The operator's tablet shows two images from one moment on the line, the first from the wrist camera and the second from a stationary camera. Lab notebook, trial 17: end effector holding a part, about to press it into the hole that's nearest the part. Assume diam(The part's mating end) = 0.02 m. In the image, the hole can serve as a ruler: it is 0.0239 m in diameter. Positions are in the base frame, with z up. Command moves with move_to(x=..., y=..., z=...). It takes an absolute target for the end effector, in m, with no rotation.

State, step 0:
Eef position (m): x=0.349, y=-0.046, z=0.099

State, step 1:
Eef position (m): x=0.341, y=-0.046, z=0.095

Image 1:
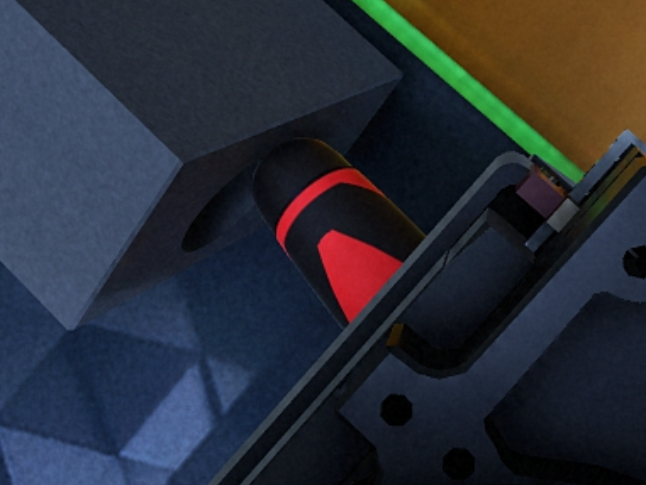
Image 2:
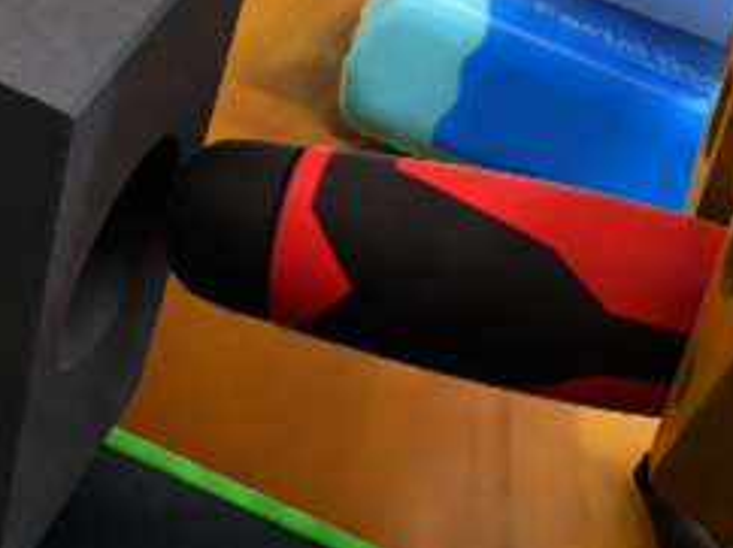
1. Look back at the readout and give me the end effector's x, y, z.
x=0.341, y=-0.046, z=0.095

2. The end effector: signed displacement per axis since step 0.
x=-0.008, y=0.000, z=-0.004
